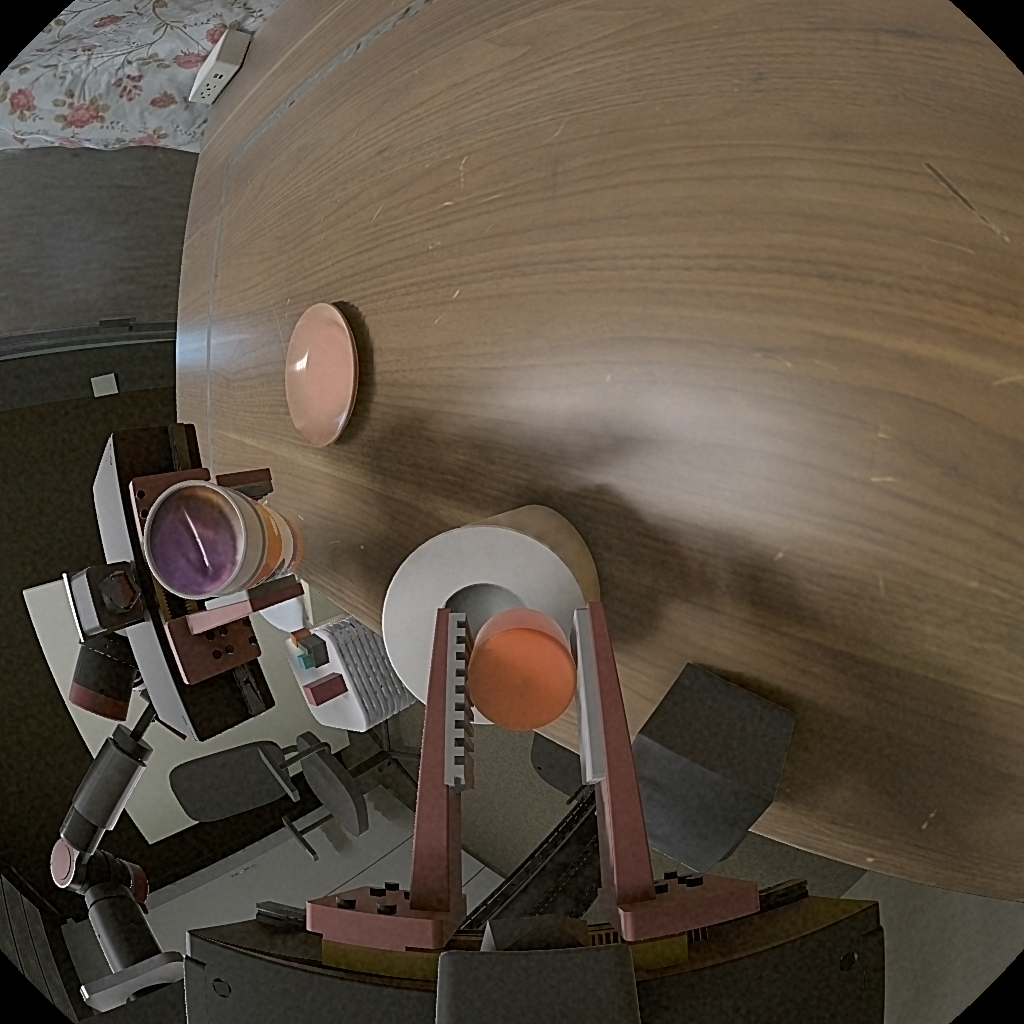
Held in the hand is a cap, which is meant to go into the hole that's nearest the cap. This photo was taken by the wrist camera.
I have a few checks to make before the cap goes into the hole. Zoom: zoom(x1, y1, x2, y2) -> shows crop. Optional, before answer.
zoom(390, 510, 720, 840)
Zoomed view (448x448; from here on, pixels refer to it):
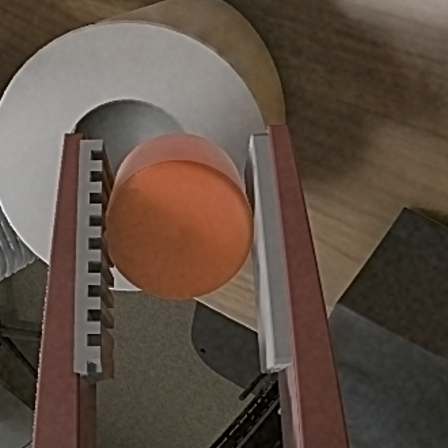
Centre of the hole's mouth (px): (128, 163)
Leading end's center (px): (177, 194)
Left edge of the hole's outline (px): (63, 158)
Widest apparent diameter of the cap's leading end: 128 px
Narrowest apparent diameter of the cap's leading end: 120 px
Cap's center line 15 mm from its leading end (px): (178, 217)
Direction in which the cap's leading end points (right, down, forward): [0.01, 0.01, 1.00]
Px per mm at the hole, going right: 4.2
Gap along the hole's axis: 18.1 mm
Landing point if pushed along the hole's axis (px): (176, 171)
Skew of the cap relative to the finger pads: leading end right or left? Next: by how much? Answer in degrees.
0 deg
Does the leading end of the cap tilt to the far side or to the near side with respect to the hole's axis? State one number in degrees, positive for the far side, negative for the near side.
1
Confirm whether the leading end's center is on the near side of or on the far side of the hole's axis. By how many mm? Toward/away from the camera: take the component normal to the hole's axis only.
1.2 mm to the far side
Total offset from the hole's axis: 11.6 mm
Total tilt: 1 deg
